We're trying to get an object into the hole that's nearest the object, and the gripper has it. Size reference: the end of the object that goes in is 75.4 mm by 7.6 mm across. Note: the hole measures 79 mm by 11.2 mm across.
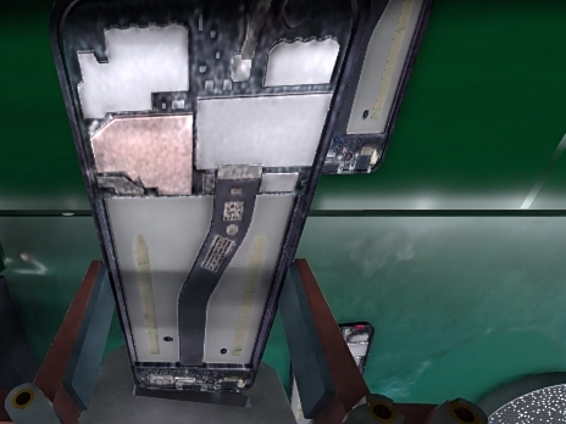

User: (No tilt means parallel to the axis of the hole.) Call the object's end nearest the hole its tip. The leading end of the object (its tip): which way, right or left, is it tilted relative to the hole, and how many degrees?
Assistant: Right, 4°
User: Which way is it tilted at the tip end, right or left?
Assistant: right
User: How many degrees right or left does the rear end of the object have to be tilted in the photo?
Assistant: 4° right.
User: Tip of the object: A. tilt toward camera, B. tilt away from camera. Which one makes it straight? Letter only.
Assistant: A
